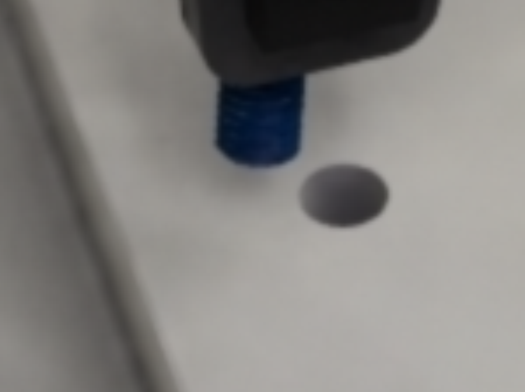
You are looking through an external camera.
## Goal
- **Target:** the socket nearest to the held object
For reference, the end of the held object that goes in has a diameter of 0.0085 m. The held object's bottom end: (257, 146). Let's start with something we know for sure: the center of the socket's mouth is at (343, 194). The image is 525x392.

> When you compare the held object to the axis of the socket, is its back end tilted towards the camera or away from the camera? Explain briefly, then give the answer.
If it were straight, the held object would be seen about 47° from end-on
It's seen about 58° from end-on
Its back end leans 58 - 47 = 11° away from the camera, so its bottom points towards the camera
Answer: Away

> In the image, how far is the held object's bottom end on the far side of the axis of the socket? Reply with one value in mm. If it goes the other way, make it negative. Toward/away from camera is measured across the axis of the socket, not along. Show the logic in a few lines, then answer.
Bottom at (257, 146), socket at (343, 194)
Gap along the axis ≈ 9.5 mm
Pushed straight in, it lands at (260, 216)
Its miss has a component of 19.4 px towards the camera
Scale that way ≈ 6.94 px/mm
Offset = 19.4 / 6.94 = 2.8 mm
Answer: -2.8

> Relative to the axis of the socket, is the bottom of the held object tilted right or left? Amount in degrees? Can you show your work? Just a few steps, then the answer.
Bottom at (257, 146)
10 mm back along its center line: (261, 56)
If it were straight, that would be at (254, 68)
The difference has a component of 7.7 px right
At about 10.66 px/mm, that's 7.7 / 10.66 = 0.7 mm
Its back end leans asin(0.7 / 10) = 4° that way, so its bottom points left
Answer: Left, 4°
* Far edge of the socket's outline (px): (341, 163)
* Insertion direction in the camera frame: [-0.04, 0.77, 0.64]
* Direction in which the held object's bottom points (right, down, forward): [-0.09, 0.88, 0.47]
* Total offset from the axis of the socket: 8.8 mm
